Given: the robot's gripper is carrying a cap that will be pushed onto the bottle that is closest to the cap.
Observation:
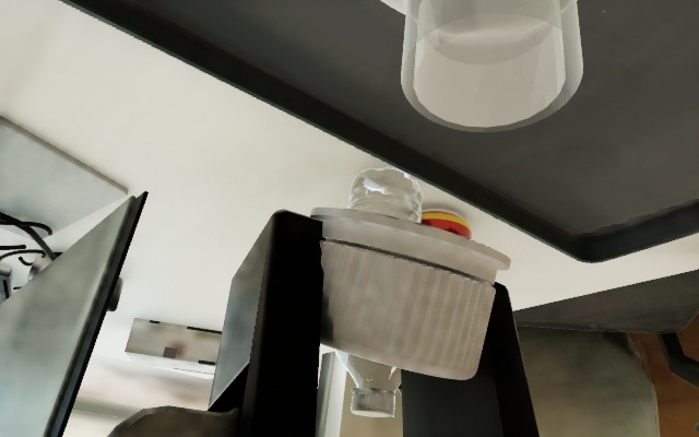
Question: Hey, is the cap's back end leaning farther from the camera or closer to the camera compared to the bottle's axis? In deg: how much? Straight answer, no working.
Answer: 18 deg farther
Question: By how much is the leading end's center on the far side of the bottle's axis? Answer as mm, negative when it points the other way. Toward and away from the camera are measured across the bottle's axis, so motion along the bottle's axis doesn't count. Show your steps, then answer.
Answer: Leading end at (409, 233), bottle at (486, 84)
Gap along the axis ≈ 24.7 mm
Pushed straight on, it lands at (420, 89)
Its miss has a component of 5.4 px farther from the camera
Scale that way ≈ 4.35 px/mm
Offset = 5.4 / 4.35 = 1.2 mm
Final answer: 1.2
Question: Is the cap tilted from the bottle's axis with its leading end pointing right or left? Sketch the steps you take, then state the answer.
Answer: Leading end at (409, 233)
10 mm back along its center line: (391, 305)
If it were straight, that would be at (404, 303)
The difference has a component of 15.1 px left
At about 7.68 px/mm, that's 15.1 / 7.68 = 2.0 mm
Its back end leans asin(2.0 / 10) = 12° that way, so its leading end points right
Final answer: right
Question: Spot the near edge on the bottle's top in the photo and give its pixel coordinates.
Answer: (493, 28)
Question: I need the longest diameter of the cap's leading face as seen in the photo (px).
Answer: 205
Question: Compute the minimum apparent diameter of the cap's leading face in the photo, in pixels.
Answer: 25
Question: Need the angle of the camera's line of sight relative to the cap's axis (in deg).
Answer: 83
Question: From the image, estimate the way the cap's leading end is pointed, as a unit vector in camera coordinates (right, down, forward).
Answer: [0.26, -0.96, 0.12]
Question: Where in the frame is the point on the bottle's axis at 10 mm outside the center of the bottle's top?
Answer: (486, 139)
